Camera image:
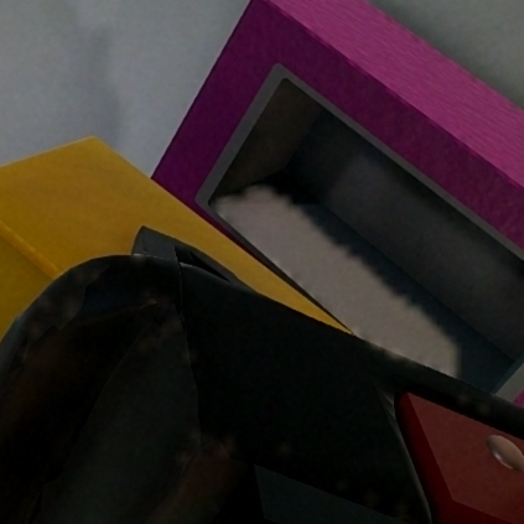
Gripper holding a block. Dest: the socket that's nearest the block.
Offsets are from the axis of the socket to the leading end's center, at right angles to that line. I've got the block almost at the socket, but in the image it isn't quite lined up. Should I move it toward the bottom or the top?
top

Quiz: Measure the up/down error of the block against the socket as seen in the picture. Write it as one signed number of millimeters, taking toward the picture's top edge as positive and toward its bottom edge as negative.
-4 mm

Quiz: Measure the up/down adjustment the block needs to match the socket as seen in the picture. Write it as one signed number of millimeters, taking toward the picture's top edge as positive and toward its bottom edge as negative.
+4 mm

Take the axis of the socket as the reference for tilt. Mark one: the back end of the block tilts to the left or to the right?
right

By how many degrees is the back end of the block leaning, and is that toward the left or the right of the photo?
9°, toward the right.

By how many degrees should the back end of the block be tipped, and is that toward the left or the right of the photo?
9°, toward the left.

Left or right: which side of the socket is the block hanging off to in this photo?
left
